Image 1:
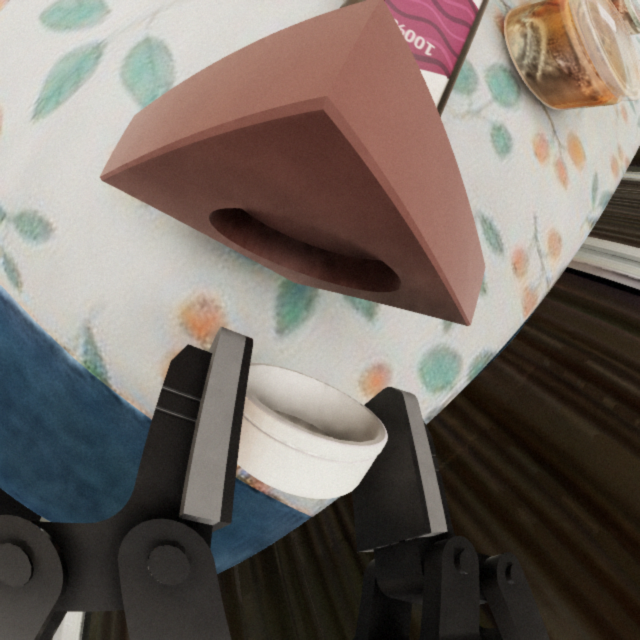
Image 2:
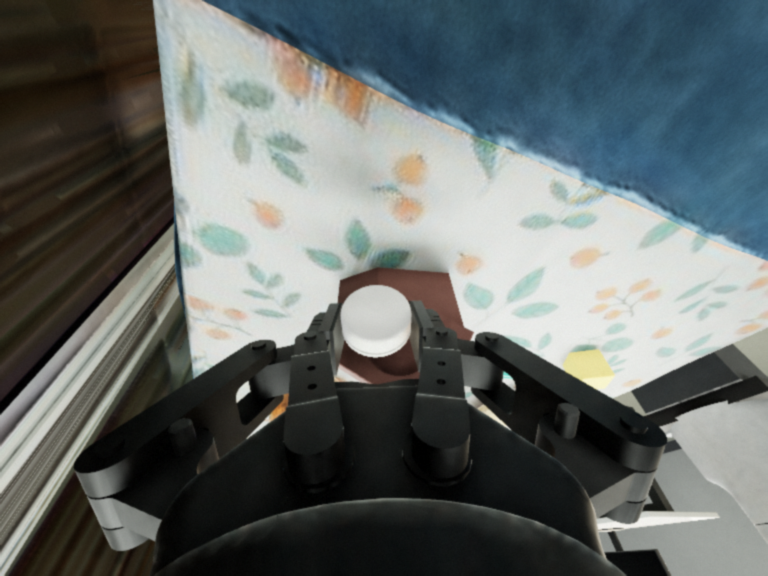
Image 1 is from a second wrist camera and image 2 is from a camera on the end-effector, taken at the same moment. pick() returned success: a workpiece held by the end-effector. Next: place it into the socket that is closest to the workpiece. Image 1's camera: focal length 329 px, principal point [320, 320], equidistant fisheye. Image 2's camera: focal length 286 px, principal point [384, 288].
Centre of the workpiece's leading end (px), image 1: [312, 399]
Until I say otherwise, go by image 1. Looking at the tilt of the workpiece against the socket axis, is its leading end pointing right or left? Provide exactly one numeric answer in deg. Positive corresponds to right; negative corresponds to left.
4
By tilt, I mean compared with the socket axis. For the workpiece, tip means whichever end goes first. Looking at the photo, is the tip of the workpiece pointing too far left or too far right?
It's pointing too far right.
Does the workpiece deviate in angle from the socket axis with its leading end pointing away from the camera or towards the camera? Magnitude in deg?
Towards, 9 deg
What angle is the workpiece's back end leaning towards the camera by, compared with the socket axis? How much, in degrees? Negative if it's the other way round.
-9
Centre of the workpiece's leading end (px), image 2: [376, 325]
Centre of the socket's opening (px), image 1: [303, 255]
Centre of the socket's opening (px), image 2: [398, 341]
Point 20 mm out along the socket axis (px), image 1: [271, 344]
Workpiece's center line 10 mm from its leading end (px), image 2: [376, 315]
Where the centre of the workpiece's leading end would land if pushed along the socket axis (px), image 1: [355, 278]
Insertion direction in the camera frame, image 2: [0.02, 0.50, 0.87]
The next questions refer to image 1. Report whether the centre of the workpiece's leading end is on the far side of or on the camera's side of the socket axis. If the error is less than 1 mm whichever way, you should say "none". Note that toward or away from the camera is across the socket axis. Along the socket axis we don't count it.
Far side
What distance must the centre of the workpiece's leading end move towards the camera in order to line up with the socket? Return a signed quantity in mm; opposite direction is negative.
3.9
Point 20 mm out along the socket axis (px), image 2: [399, 329]
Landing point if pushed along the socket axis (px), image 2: [378, 343]
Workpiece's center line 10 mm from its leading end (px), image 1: [295, 436]
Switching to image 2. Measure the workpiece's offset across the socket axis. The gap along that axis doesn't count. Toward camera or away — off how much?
1.2 mm toward the camera.
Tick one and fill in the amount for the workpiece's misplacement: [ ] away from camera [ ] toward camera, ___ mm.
Toward camera, 1.2 mm
